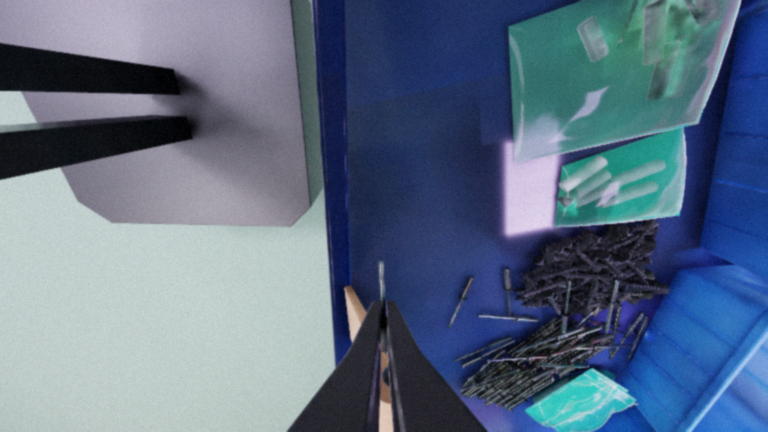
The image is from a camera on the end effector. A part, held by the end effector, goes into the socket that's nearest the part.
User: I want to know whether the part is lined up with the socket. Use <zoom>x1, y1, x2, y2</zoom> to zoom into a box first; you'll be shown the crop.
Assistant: <zoom>290, 270, 430, 410</zoom>
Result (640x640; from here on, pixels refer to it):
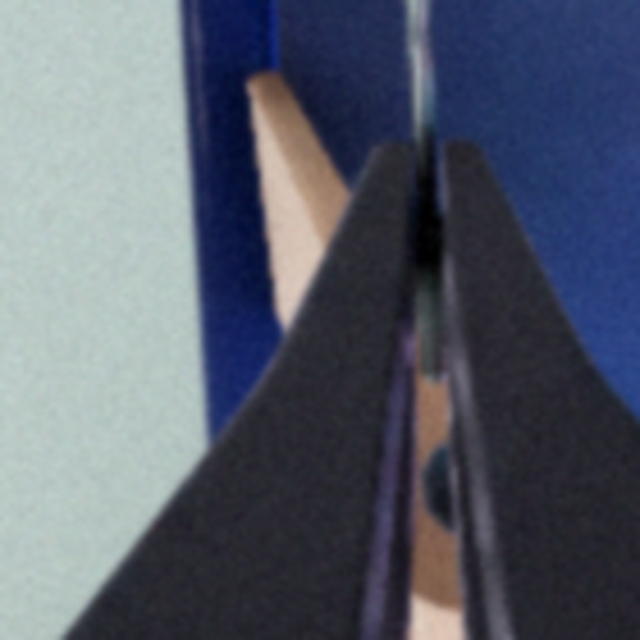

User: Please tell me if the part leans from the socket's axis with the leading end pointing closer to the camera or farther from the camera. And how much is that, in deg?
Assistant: 0 deg

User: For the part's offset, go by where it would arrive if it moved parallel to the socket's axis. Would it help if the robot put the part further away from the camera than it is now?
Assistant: No

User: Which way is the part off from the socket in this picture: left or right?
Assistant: left

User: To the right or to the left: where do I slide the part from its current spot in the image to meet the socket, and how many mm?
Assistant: To the right, 3.2 mm
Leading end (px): (436, 374)
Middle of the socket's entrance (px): (472, 483)
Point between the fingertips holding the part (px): (428, 190)
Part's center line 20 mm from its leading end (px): (428, 224)
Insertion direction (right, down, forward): [0.03, 0.91, 0.42]
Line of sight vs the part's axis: 37 deg
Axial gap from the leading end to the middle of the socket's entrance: 1.11 cm
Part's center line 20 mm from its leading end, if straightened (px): (430, 225)
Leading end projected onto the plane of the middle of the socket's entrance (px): (439, 448)
